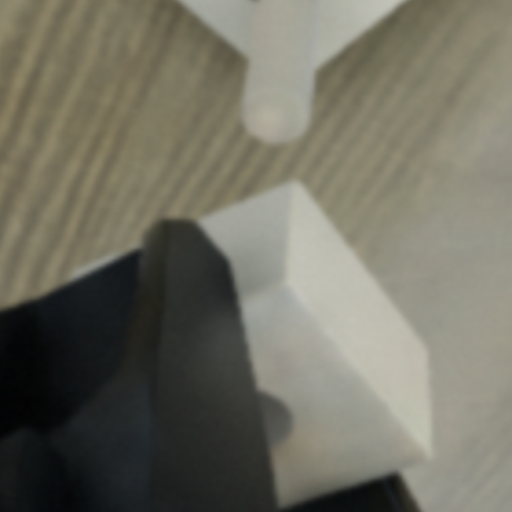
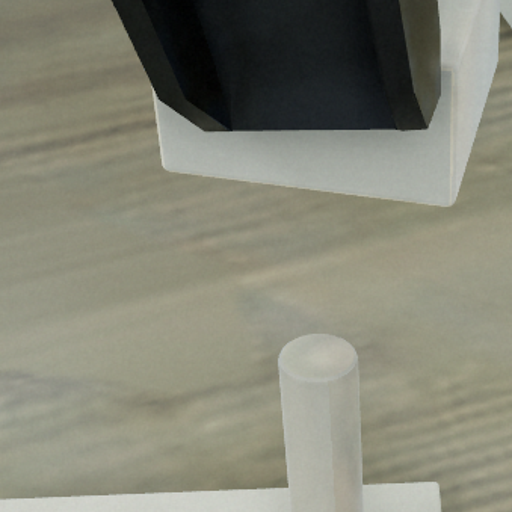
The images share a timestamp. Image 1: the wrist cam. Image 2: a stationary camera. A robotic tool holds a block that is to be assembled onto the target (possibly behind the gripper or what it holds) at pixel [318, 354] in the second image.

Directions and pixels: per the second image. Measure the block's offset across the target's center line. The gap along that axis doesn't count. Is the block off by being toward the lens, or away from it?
Away from the lens, 3.2 mm.
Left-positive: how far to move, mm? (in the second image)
3.6 mm
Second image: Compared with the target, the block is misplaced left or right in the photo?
Right
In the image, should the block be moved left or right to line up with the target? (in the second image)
Left
